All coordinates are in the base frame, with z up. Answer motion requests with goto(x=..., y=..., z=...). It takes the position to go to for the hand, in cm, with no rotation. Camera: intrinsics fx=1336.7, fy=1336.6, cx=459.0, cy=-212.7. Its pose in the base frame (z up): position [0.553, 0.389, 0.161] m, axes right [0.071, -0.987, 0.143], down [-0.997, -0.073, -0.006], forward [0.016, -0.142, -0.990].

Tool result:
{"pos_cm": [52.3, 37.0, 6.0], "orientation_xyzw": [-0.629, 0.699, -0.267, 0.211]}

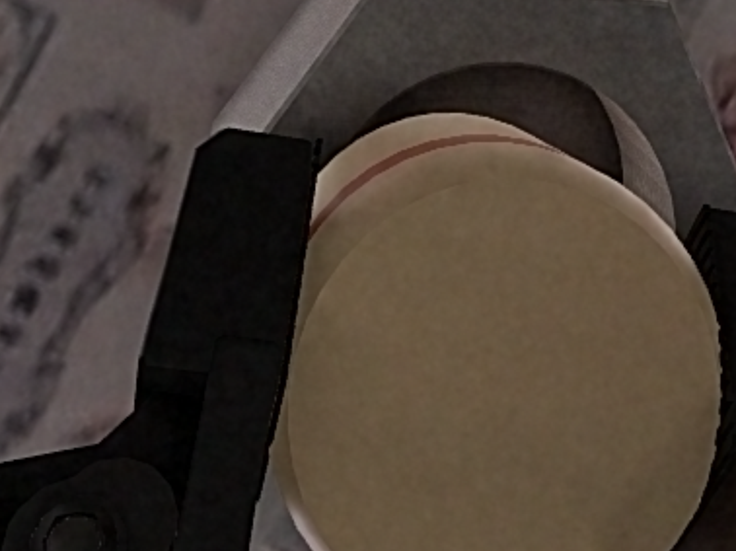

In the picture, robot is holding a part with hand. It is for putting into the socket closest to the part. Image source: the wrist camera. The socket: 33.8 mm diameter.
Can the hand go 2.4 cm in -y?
goto(x=52.3, y=34.6, z=6.0)
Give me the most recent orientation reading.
[-0.629, 0.699, -0.267, 0.211]
